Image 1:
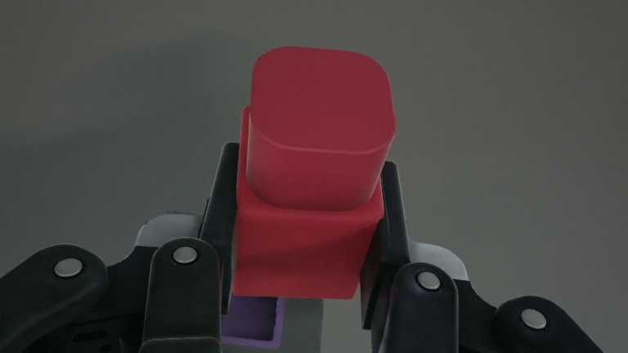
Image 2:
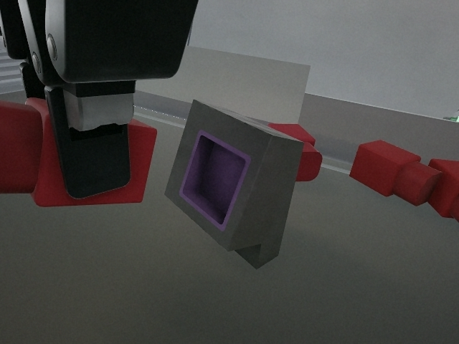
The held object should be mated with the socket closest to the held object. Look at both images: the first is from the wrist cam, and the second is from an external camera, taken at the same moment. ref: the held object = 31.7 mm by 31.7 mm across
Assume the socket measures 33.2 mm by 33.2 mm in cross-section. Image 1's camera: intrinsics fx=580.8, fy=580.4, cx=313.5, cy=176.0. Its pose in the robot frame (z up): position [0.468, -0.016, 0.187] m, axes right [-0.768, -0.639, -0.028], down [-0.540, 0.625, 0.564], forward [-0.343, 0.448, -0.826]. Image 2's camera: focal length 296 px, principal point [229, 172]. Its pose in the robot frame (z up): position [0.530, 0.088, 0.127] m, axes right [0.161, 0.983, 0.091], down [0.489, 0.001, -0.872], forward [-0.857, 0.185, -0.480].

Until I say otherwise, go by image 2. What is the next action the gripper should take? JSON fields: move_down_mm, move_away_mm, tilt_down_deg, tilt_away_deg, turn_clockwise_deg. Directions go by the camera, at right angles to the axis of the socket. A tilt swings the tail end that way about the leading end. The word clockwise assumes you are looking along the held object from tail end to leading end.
{"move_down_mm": 8.1, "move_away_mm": -16.6, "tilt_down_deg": 0, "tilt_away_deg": -1, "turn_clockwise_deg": 5}
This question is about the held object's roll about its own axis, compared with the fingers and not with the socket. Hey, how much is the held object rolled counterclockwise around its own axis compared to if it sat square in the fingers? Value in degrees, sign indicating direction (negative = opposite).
5
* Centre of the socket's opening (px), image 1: [227, 285]
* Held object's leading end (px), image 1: [293, 244]
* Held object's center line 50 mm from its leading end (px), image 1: [318, 121]
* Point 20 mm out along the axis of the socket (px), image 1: [227, 254]
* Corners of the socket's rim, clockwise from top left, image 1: [185, 234], [284, 246], [273, 341], [162, 328]
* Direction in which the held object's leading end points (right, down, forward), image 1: [-0.13, 0.60, 0.79]
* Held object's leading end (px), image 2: [131, 156]
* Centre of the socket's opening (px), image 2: [210, 178]
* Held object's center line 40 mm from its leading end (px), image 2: [23, 147]
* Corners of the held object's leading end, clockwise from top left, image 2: [122, 113], [158, 129], [142, 203], [110, 177]
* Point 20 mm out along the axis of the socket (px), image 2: [177, 177]
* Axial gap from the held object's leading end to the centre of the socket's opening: 3.3 cm
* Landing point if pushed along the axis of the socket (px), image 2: [189, 160]
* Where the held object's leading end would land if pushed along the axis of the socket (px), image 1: [284, 295]
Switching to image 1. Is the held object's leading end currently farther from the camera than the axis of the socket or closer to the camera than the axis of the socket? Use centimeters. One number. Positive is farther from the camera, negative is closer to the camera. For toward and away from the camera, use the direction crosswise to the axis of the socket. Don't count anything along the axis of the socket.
-0.2
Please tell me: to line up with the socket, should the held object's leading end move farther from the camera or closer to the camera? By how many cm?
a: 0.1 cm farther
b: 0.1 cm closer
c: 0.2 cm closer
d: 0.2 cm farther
d
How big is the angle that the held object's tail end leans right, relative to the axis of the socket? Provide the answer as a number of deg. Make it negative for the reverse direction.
1
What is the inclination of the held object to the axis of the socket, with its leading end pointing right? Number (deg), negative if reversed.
-1
